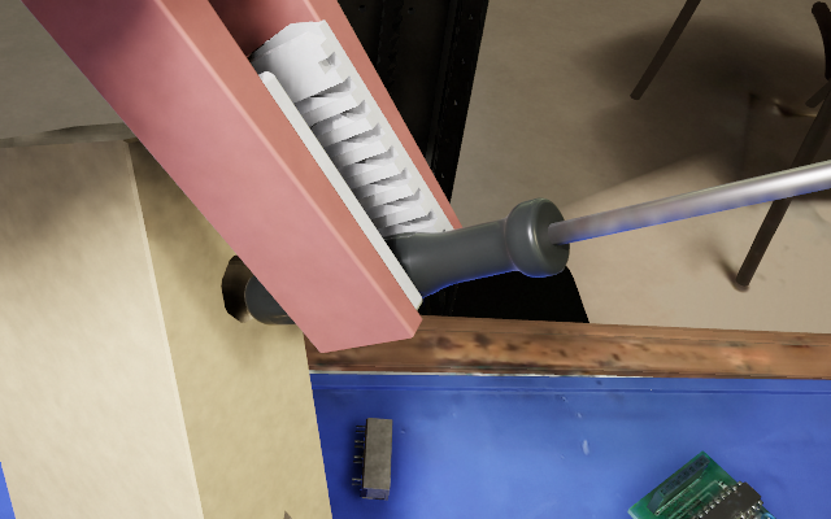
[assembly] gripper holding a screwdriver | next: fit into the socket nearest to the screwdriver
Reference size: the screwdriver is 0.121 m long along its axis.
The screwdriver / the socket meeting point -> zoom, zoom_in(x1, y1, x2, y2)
zoom_in(190, 240, 340, 390)
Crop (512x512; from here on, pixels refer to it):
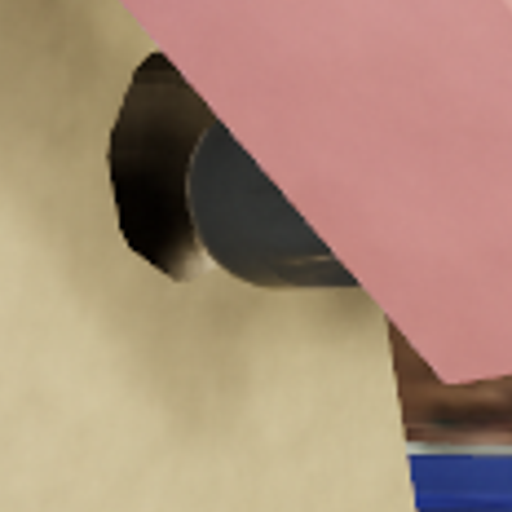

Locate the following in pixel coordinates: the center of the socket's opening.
(192, 158)

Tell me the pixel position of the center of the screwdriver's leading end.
(240, 201)

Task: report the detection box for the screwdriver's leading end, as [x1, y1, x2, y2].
[170, 112, 306, 290]

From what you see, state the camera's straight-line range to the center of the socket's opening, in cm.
15.2 cm

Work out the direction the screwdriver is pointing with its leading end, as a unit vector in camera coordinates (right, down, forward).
[-0.79, 0.18, 0.59]

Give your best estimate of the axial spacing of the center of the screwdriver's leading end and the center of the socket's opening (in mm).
2.1

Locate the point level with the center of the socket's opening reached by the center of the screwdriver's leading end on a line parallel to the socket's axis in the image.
(209, 199)

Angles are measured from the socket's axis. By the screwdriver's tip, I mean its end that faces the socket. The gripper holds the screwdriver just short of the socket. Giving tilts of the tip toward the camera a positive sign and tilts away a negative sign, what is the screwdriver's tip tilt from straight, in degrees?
-8.4°

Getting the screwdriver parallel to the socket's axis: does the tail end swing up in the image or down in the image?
down

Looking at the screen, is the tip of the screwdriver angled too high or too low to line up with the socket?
Too low

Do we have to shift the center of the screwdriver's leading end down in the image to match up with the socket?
no

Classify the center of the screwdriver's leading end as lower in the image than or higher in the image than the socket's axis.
lower

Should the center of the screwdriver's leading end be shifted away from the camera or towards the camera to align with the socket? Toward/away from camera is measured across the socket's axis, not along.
towards

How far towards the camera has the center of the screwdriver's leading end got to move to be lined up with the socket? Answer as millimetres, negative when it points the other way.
1.5

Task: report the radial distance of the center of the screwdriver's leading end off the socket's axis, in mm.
2.6
